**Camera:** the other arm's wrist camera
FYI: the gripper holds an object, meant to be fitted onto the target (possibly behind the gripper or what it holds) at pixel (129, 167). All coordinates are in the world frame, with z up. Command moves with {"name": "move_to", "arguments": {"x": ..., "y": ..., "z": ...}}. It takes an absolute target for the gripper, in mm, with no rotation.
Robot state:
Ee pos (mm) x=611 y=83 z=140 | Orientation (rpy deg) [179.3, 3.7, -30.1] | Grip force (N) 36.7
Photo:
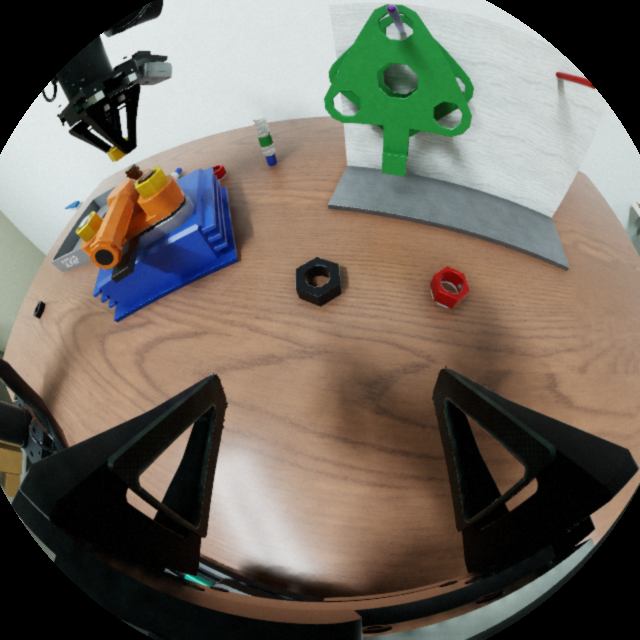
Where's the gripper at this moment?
x=611 y=83 z=140

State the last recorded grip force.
36.7 N
